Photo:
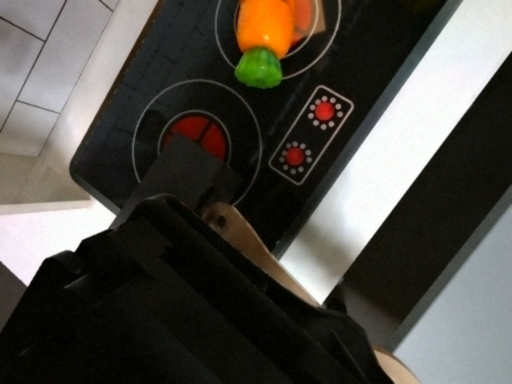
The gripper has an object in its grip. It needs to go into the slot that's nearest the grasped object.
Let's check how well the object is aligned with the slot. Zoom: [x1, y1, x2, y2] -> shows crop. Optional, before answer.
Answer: [150, 130, 300, 280]
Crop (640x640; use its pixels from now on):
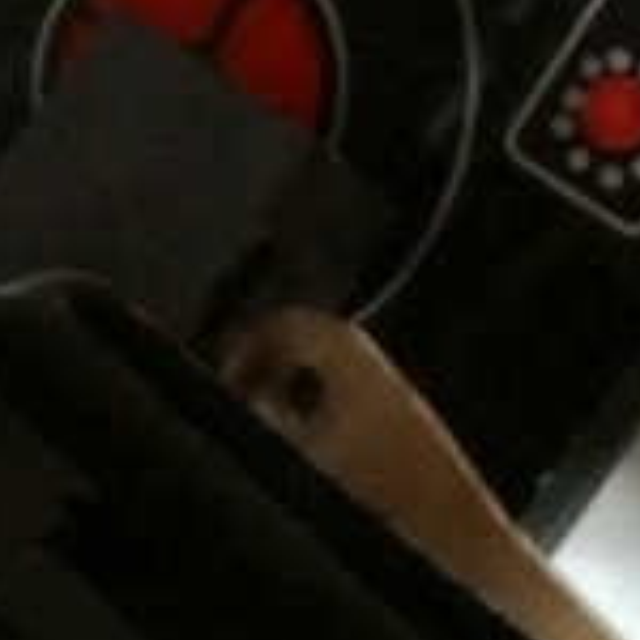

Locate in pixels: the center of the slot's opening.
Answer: (223, 313)

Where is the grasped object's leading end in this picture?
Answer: (253, 334)

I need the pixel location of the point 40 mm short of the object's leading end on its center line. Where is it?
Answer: (463, 567)

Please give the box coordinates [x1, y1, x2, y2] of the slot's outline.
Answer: [162, 240, 280, 381]

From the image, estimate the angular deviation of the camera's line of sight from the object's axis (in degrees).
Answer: 73.3 deg

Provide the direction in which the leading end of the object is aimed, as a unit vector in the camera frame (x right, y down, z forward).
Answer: [-0.68, -0.70, 0.22]

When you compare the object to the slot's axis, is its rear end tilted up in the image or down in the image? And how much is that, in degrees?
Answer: Down, 11.2 deg

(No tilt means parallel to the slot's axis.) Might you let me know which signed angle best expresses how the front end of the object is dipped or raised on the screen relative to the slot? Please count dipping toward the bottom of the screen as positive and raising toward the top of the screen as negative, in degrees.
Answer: -11.2°

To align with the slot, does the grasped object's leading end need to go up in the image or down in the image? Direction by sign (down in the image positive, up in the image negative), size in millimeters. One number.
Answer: 0.1

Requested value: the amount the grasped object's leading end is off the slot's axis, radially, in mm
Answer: 0.5 mm
